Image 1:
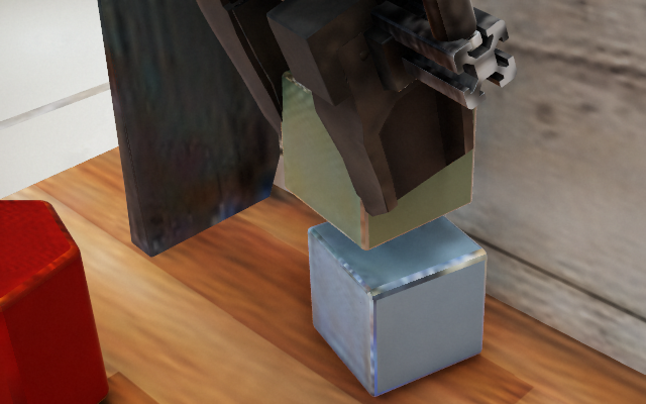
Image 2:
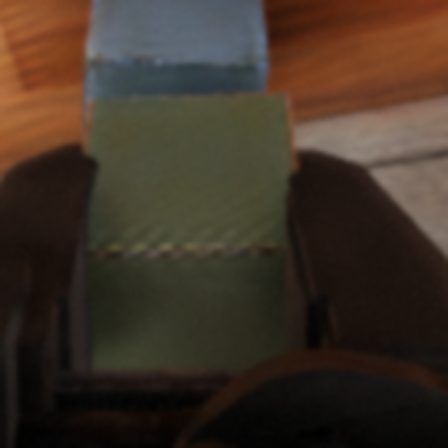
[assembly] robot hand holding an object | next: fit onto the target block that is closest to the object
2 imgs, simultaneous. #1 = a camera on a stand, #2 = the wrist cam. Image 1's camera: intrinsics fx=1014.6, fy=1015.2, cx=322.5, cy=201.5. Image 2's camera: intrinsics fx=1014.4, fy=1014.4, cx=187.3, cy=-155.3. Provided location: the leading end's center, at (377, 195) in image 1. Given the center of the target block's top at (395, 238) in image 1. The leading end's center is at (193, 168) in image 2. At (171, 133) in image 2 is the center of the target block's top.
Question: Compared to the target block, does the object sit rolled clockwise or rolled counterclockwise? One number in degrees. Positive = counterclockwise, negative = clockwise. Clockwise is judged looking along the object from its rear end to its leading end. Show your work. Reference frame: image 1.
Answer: Across its leading end, its midline runs from (322, 219) to (430, 173)
Matched to the target block, that would run from (317, 215) to (434, 176)
So it's rolled about 7° counterclockwise
Answer: +7
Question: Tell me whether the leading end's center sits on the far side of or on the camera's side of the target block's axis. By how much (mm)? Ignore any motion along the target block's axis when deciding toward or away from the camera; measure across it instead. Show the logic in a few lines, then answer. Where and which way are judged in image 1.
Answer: Image 1: leading end at (377, 195), target block at (395, 238)
Image 2: leading end at (193, 168), target block at (171, 133)
Let g be the gap along the axis, d the offset away from image 1's camera, and s the offset to the right in image 1
s ≈ -3.7 mm
In image 1 it looks 9.2 mm out along the axis: 0.82 g + 0.58 d + 0.01 s = 9.2
In image 2 it looks 3.6 mm across the axis (right is positive): 0.84 d - 0.54 s = 3.6
Solving: g = 9.9 mm, d = 1.9 mm
Answer: Far side, 1.9 mm
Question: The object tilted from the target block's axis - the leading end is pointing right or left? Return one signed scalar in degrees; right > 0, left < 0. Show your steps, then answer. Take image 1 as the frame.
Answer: Leading end at (377, 195)
10 mm back along its center line: (377, 156)
If it were straight, that would be at (377, 156)
The difference has a component of 0.1 px right
At about 4.73 px/mm, that's 0.1 / 4.73 = 0.0 mm
Its rear end leans asin(0.0 / 10) = 0° that way
Answer: 0
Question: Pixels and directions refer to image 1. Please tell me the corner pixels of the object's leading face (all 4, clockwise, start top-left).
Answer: (283, 189), (389, 146), (475, 202), (364, 253)
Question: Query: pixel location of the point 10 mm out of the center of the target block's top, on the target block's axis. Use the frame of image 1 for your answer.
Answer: (395, 200)
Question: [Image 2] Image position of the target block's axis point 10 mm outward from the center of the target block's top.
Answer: (170, 178)
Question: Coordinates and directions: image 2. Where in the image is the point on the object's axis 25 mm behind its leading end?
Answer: (191, 304)
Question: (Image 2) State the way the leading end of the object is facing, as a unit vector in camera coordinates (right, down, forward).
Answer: [0.02, -0.43, 0.90]
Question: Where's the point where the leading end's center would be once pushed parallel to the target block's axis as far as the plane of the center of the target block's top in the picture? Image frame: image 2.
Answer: (193, 124)
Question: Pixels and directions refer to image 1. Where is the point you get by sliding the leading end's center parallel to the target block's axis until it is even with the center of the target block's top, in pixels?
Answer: (378, 233)
